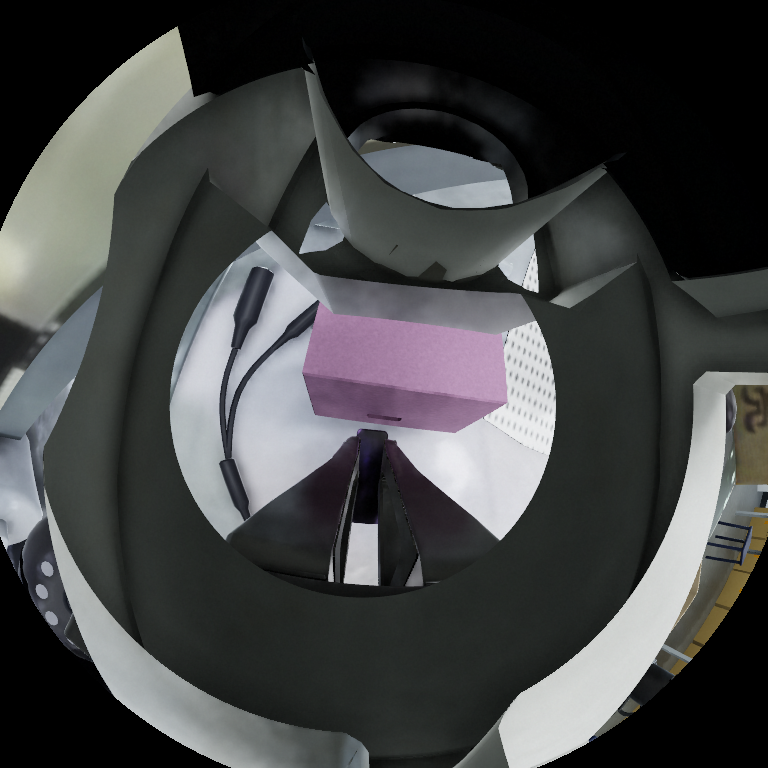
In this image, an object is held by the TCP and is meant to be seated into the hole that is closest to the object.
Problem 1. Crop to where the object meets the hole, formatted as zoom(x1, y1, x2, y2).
zoom(300, 400, 480, 580)
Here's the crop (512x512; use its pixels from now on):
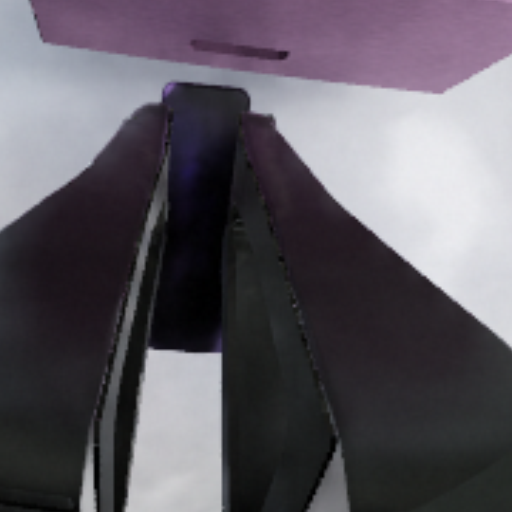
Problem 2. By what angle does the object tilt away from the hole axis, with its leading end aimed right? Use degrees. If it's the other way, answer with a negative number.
-1
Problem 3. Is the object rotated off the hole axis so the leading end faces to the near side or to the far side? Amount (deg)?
near side, 9°
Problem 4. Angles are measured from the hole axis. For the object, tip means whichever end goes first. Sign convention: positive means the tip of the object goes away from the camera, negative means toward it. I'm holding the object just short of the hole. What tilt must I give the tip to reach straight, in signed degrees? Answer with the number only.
9
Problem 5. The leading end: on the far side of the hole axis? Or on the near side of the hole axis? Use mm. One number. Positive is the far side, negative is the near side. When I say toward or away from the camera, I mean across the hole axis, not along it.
-1.0
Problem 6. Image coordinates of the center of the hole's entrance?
[238, 50]
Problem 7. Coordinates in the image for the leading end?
[207, 84]
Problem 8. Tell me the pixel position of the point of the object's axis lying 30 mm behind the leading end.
[188, 291]
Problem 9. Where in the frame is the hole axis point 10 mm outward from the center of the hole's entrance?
[232, 117]
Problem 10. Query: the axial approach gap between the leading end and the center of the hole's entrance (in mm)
5.8 mm
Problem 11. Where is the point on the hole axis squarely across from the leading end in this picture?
[234, 89]
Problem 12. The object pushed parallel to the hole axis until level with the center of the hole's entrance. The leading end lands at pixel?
[211, 45]
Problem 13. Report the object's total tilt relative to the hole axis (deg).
9°
